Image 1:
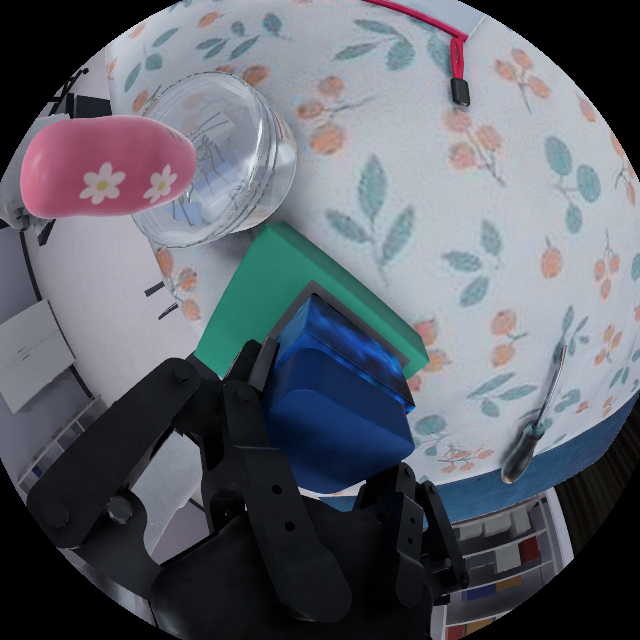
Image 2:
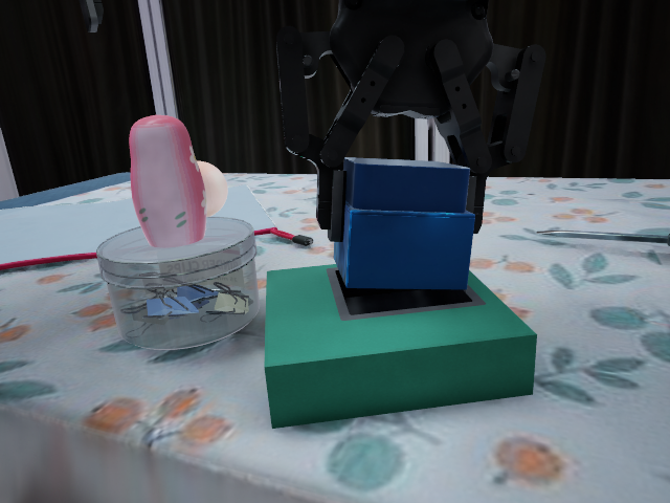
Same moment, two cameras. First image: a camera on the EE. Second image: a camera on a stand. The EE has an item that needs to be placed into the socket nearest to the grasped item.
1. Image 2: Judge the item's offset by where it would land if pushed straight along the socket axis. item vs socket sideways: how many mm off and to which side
1.7 mm, left
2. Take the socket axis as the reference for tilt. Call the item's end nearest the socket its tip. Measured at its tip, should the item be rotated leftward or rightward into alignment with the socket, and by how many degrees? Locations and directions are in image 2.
Rightward, 6°
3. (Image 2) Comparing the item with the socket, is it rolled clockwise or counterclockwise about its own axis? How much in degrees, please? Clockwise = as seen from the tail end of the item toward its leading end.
clockwise, 1°
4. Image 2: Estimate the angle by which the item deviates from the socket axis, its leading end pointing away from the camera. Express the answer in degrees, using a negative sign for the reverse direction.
-6
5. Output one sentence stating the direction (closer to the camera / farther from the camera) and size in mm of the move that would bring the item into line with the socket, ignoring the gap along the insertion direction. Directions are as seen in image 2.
Move it 2.0 mm closer to the camera.
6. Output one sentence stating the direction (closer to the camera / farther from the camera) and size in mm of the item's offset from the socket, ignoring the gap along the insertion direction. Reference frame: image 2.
The item is 2.0 mm farther from the camera.
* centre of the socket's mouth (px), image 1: (323, 362)
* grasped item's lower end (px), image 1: (322, 366)
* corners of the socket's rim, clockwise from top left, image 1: (313, 291), (399, 361), (331, 413), (257, 361)
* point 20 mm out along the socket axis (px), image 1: (317, 384)
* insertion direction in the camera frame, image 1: [0.19, -0.42, 0.89]
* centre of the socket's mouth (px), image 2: (397, 284)
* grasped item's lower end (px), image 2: (394, 272)
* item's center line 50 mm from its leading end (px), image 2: (401, 182)
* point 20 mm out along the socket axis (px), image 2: (396, 250)
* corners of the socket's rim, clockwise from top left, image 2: (334, 270), (435, 260), (473, 301), (349, 315)
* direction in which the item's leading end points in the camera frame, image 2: [-0.05, 0.97, 0.23]
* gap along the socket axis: 6.8 mm
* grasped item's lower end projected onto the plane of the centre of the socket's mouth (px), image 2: (394, 283)
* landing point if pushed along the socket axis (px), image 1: (324, 359)
